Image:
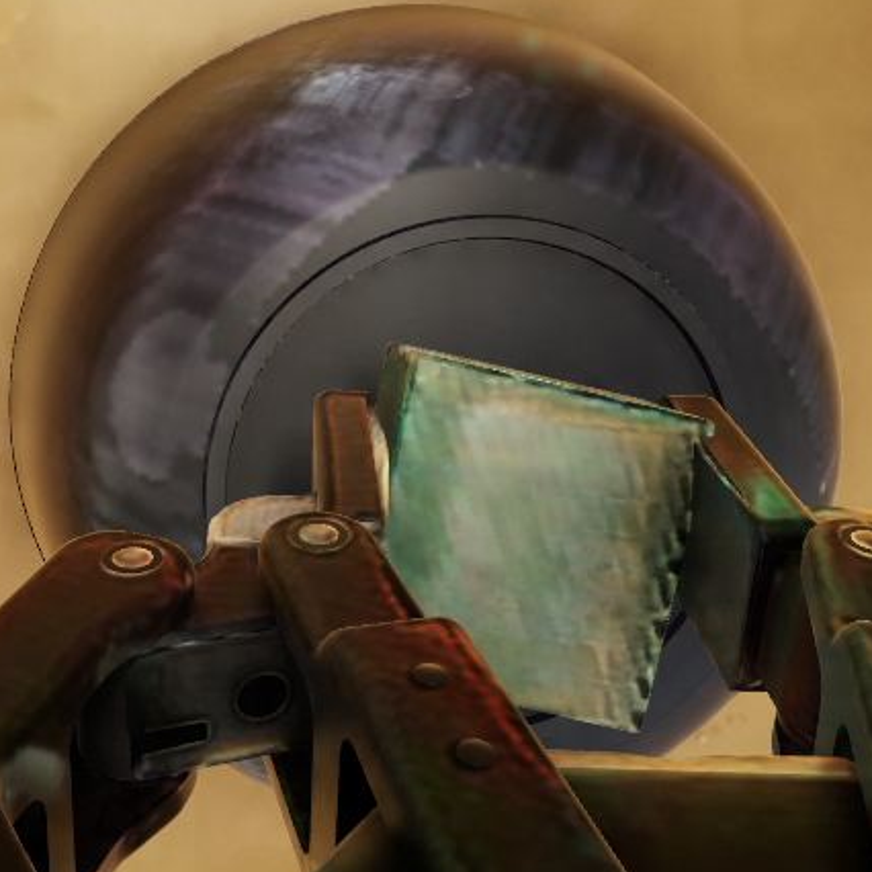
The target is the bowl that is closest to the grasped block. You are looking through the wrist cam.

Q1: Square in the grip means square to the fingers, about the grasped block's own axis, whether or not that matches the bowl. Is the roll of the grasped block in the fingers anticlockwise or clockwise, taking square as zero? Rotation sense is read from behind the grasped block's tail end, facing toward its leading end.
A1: clockwise
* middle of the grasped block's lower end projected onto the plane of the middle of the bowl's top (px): [449, 456]
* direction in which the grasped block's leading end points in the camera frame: [0.02, -0.05, 1.00]
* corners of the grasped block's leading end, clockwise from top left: [388, 339], [644, 397], [580, 664], [326, 607]
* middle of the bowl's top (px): [471, 490]
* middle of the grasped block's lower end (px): [484, 502]
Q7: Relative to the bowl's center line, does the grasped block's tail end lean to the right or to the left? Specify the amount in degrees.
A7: 3° left
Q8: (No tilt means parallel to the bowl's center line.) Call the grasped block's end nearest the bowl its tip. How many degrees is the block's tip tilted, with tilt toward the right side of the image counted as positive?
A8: 3°
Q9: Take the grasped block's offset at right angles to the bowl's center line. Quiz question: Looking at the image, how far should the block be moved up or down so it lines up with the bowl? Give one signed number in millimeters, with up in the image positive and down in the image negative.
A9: -6 mm
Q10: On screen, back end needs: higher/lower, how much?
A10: Lower, 5°
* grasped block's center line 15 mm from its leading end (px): [504, 526]
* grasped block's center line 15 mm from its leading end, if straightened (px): [510, 536]
